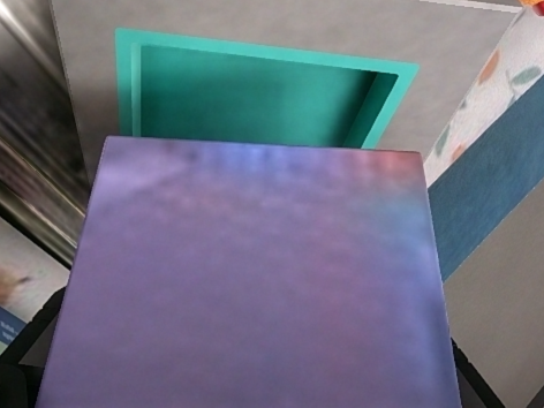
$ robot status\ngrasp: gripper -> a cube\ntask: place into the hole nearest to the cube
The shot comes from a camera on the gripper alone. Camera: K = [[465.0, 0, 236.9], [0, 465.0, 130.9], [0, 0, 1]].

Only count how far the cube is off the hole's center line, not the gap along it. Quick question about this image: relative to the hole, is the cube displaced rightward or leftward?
It's displaced rightward.
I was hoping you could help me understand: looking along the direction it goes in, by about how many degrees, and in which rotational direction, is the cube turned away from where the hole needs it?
5° counterclockwise
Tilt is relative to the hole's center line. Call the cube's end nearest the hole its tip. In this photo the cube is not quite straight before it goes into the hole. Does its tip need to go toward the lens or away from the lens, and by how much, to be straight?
Away from the lens, 11°
